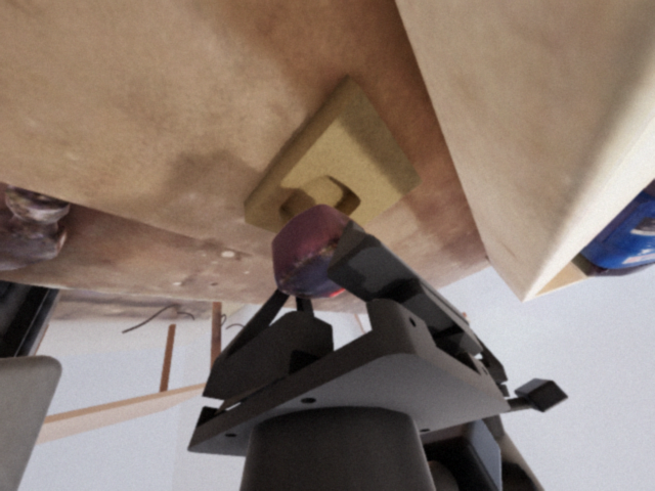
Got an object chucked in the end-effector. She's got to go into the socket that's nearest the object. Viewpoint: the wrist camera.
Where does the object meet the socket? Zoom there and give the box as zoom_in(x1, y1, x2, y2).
zoom_in(230, 140, 410, 320)
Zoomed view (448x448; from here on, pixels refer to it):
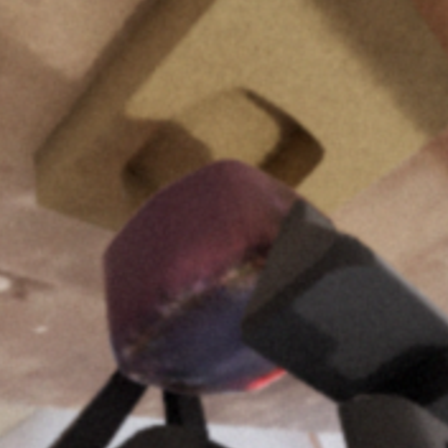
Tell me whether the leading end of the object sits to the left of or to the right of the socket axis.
left
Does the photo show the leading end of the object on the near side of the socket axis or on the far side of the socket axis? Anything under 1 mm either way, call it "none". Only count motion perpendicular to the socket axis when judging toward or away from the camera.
near side
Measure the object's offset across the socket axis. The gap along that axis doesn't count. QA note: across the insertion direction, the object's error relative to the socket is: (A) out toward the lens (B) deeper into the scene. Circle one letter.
A
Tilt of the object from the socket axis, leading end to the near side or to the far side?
far side
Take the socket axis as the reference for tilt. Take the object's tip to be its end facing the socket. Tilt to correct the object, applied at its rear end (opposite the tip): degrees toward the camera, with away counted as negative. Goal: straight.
-7°
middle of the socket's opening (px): [226, 173]
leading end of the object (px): [220, 245]
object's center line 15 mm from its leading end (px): [232, 281]
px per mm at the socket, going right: 2.8
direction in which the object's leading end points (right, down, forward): [-0.26, -0.73, 0.63]
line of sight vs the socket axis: 48 degrees
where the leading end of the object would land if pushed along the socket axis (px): [198, 175]
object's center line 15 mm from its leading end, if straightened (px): [233, 284]
